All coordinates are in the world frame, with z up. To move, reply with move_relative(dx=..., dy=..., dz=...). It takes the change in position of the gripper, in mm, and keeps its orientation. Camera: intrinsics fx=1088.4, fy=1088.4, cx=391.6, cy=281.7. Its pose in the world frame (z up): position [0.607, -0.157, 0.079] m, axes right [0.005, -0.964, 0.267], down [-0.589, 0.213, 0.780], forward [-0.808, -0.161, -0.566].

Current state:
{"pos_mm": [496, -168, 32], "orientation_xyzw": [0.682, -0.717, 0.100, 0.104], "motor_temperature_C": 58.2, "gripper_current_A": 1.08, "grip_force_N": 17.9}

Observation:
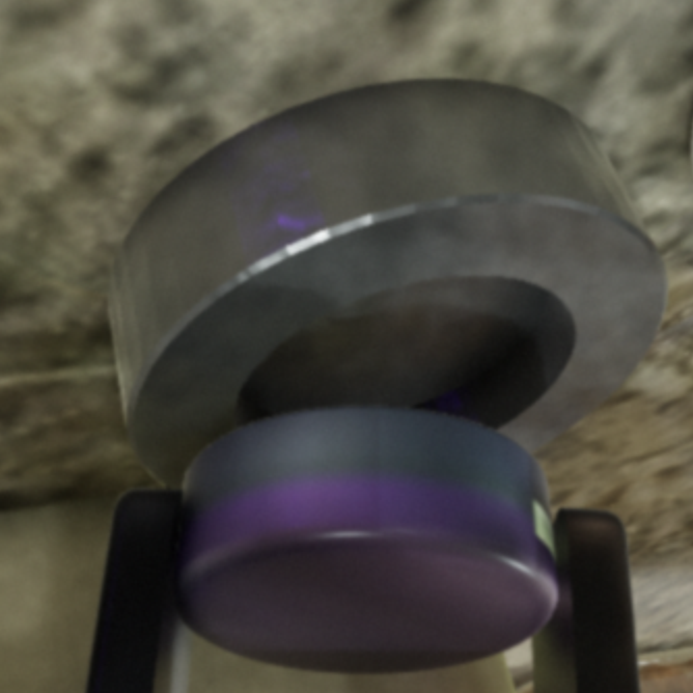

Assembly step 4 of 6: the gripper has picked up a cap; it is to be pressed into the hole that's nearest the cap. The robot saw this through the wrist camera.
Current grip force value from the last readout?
17.9 N
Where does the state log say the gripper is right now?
[496, -168, 32]
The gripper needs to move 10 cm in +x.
move_relative(dx=100, dy=0, dz=0)
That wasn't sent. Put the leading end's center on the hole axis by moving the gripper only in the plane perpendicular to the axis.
move_relative(dx=0, dy=-8, dz=0)
